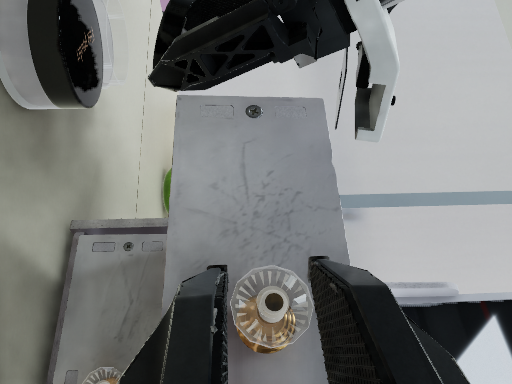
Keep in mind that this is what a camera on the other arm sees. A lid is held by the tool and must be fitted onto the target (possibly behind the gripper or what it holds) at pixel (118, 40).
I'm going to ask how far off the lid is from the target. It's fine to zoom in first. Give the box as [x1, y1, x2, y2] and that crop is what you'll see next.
[90, 0, 250, 160]
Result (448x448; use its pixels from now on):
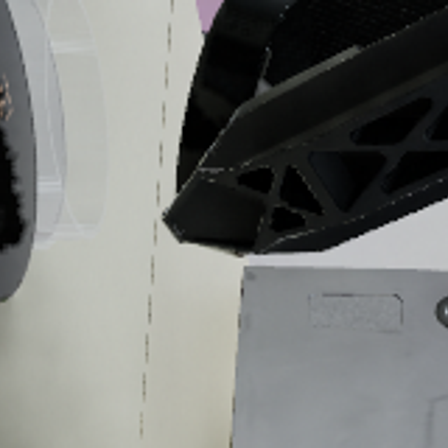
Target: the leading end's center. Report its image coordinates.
(219, 115)
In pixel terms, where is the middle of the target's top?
(79, 113)
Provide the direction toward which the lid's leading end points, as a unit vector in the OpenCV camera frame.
[-0.96, -0.28, -0.03]
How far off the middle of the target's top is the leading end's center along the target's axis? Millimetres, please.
26 mm
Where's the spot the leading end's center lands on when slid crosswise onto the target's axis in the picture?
(214, 112)
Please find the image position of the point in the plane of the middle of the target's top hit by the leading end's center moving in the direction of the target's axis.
(87, 117)
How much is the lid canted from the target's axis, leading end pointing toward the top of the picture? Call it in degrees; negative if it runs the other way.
+16
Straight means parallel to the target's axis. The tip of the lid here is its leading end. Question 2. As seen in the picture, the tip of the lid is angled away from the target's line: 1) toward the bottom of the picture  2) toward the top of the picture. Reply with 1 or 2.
2
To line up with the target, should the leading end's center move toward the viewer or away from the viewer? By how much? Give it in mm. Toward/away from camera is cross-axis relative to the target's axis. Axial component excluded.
Unclear from this view: somewhere between 12 mm toward and 2 mm toward. I'd look again from closer, or from another side.
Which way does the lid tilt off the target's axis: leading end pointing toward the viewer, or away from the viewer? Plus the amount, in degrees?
6° away
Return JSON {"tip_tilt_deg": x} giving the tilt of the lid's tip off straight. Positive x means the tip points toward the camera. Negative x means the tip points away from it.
{"tip_tilt_deg": -6}
